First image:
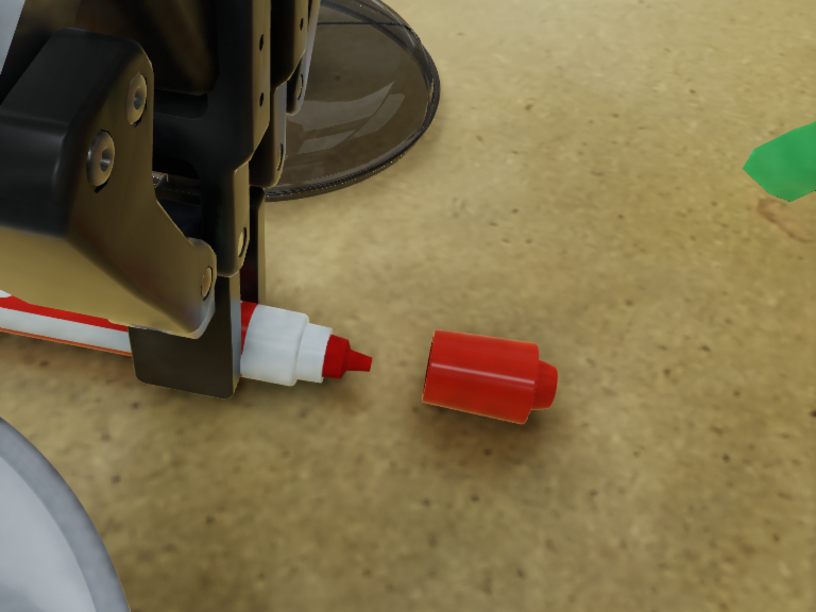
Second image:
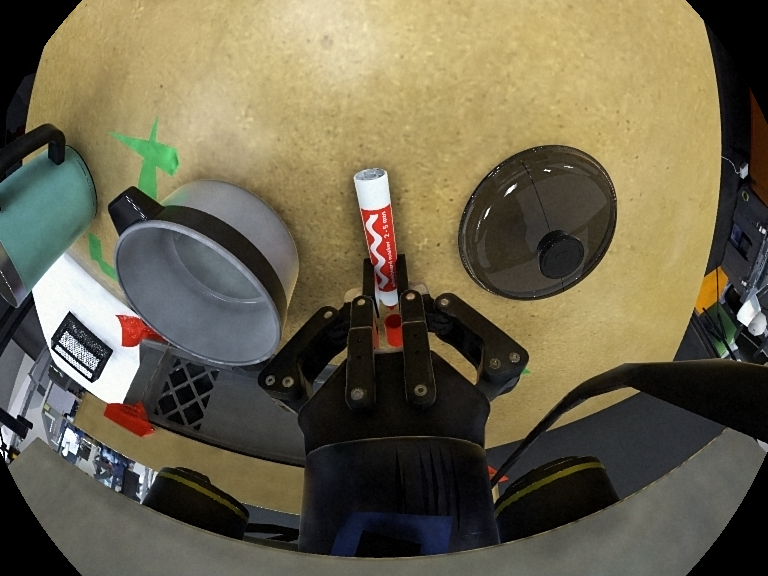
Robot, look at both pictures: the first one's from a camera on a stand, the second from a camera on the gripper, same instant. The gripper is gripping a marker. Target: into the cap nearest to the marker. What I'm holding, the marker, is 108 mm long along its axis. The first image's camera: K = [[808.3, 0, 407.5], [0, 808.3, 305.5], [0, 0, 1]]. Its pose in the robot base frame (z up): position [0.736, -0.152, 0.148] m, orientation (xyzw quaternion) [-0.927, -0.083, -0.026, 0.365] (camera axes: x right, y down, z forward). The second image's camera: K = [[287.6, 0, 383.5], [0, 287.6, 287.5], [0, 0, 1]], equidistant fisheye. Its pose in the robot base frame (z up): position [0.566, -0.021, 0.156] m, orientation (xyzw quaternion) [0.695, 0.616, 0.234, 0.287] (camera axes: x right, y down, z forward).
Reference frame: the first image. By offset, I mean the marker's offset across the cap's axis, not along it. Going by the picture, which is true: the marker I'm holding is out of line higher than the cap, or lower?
lower
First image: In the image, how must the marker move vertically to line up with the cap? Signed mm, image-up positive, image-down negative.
+2.0 mm
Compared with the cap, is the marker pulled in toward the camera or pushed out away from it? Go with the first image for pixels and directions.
Pushed out
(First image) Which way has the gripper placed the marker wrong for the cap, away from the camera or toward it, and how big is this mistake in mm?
Away from the camera, 1.7 mm.
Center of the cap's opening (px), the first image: (428, 365)
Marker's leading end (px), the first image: (371, 364)
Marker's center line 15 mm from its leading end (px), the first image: (304, 351)
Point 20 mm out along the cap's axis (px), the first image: (338, 349)
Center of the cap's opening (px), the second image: (394, 321)
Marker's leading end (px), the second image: (391, 308)
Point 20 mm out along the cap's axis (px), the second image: (391, 304)
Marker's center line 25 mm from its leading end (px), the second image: (388, 285)
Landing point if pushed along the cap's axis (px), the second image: (393, 319)
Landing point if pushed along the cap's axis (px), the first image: (426, 374)
